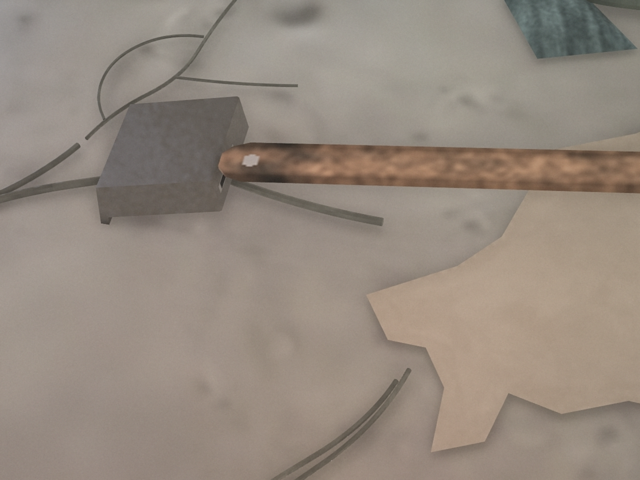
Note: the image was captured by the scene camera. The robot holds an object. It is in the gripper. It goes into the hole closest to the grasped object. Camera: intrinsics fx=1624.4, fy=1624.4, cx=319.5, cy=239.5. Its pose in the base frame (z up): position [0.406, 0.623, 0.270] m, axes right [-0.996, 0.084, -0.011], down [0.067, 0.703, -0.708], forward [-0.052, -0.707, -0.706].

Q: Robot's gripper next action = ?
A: Tilt the object's rear end 5° toward the top of the picture and 4° nearer to the camera, pivoting on its leading end. Turn it 3° clockwise, as seen from its rear end. Shift the object 1.7 mm toward the bottom of the picture and 9.8 mm further from the camera. Then guide it straight in.
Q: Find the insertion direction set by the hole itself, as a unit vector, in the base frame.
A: [0.94, -0.25, -0.22]
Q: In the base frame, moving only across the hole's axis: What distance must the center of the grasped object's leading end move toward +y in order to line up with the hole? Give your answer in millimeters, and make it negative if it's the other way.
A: -5.7
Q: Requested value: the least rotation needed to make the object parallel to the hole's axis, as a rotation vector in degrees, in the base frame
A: [2, 6, 0]
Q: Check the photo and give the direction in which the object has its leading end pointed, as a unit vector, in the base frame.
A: [0.96, -0.26, -0.11]
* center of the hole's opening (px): (226, 168)
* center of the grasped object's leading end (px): (220, 161)
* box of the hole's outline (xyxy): [220, 148, 233, 188]
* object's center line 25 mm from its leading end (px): (327, 164)
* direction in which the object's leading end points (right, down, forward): [-0.98, -0.04, 0.21]
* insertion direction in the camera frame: [-0.96, 0.04, 0.28]
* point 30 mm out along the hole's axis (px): (349, 160)
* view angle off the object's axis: 74°
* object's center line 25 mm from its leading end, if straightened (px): (325, 154)
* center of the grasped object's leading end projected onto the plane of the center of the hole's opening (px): (212, 161)
